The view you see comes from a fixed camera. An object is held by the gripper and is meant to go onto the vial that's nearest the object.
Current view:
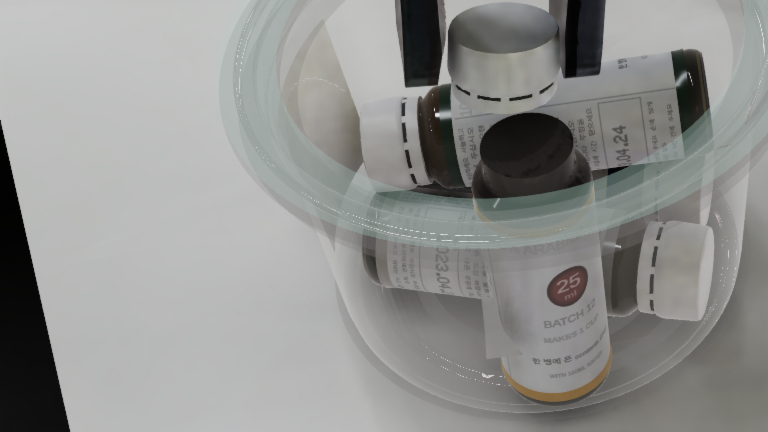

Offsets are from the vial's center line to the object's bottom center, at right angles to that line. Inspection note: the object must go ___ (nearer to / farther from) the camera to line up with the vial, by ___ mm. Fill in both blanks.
Nearer to, 12 mm

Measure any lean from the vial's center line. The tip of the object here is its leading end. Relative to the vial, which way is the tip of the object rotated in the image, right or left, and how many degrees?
Left, 6.7 degrees

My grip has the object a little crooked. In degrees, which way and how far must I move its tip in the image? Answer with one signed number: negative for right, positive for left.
-6.7°

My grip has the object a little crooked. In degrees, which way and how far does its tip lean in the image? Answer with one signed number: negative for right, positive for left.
6.7°

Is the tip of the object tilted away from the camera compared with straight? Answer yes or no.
no

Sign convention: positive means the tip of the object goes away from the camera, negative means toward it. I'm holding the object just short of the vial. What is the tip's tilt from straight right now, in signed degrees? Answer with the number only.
-11.2

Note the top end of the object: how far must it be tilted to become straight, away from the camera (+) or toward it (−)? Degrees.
-11.2°

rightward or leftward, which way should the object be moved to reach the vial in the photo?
rightward

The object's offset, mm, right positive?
-3 mm

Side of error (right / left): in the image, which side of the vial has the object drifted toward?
Left
